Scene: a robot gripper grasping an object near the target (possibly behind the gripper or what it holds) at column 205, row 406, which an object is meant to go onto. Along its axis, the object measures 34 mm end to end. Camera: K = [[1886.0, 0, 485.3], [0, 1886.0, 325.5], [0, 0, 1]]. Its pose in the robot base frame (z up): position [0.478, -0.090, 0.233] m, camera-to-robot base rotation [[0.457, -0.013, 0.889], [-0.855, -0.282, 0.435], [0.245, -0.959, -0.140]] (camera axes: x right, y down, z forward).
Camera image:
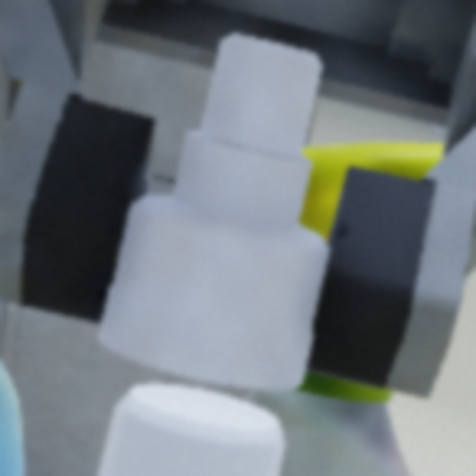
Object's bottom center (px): [201, 359]
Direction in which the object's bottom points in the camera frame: [-0.24, 0.96, 0.14]
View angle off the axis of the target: 78°
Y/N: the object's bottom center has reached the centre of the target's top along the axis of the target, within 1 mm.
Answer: No
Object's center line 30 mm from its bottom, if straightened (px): [266, 81]
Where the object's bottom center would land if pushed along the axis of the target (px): [195, 384]
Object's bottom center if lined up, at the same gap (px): [211, 380]
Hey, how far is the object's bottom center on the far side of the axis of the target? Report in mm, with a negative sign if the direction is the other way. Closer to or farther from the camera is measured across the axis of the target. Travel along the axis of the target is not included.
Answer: 9.6
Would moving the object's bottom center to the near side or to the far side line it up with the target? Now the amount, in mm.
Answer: Near side, 9.6 mm
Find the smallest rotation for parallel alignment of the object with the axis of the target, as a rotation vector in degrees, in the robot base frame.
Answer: [0, 0, 0]
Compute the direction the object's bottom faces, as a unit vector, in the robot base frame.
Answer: [0.00, -0.01, -1.00]
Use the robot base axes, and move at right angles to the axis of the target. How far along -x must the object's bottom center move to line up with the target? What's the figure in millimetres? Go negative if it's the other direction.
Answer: 7.1
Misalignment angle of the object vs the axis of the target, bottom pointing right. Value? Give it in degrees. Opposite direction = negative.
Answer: 0
